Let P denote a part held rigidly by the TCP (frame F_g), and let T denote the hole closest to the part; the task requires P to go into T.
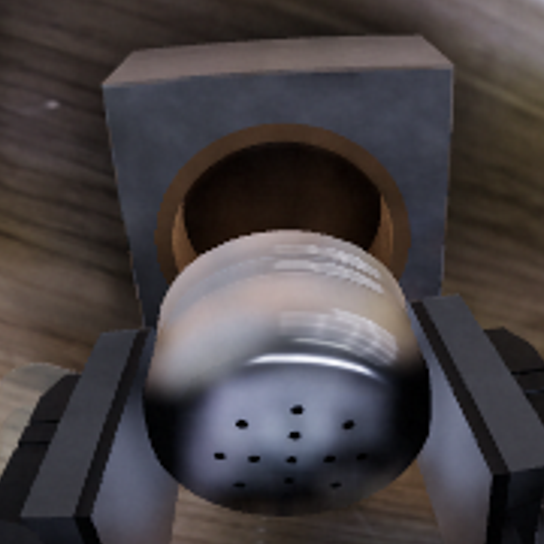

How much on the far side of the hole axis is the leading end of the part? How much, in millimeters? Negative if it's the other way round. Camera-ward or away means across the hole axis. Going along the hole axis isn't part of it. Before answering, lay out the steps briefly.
Leading end at (284, 334), hole at (283, 246)
Gap along the axis ≈ 21.9 mm
Pushed straight in, it lands at (281, 255)
Its miss has a component of 9.1 px to the far side
Scale that way ≈ 5.48 px/mm
Offset = 9.1 / 5.48 = 1.7 mm
Final answer: 1.7

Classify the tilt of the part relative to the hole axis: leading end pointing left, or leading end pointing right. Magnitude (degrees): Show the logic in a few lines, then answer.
Leading end at (284, 334)
20 mm back along its center line: (291, 454)
If it were straight, that would be at (287, 440)
The difference has a component of 4.2 px right
At about 9.05 px/mm, that's 4.2 / 9.05 = 0.5 mm
Its tail end leans asin(0.5 / 20) = 1° that way, so its leading end points left
Final answer: 1° left

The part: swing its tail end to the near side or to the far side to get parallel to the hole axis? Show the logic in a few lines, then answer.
Leading end at (284, 334)
20 mm back along its center line: (291, 454)
If it were straight, that would be at (287, 440)
The difference has a component of 15.4 px to the far side
At about 6.3 px/mm, that's 15.4 / 6.3 = 2.4 mm
Its tail end leans asin(2.4 / 20) = 7° that way, so its leading end points to the near side
Final answer: near side

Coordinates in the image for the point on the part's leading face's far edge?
(286, 416)

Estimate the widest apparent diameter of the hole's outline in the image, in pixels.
219

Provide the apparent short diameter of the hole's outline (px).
194

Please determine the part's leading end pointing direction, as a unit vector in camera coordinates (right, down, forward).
[-0.07, -0.62, 0.79]
